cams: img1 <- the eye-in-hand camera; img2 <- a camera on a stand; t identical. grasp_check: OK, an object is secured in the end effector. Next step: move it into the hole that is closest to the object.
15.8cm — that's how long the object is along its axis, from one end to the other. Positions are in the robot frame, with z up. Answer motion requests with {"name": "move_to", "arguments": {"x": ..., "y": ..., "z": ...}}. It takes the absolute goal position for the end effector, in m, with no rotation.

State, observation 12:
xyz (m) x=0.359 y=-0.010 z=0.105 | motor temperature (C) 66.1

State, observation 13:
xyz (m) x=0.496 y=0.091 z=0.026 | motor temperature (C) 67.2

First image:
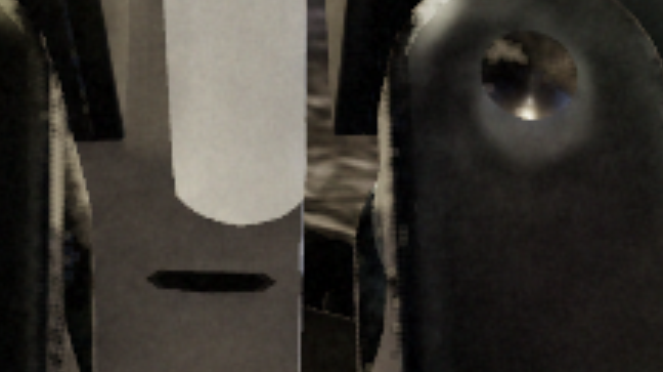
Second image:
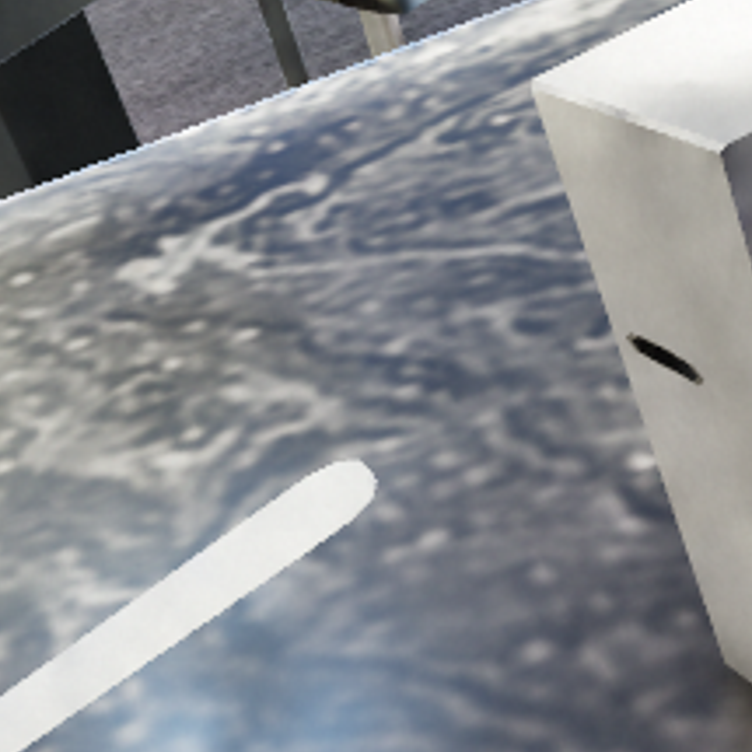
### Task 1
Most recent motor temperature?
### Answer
67.2 C

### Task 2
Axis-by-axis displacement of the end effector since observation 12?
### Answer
x=0.137 y=0.101 z=-0.079

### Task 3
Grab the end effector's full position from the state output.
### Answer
x=0.496 y=0.091 z=0.026
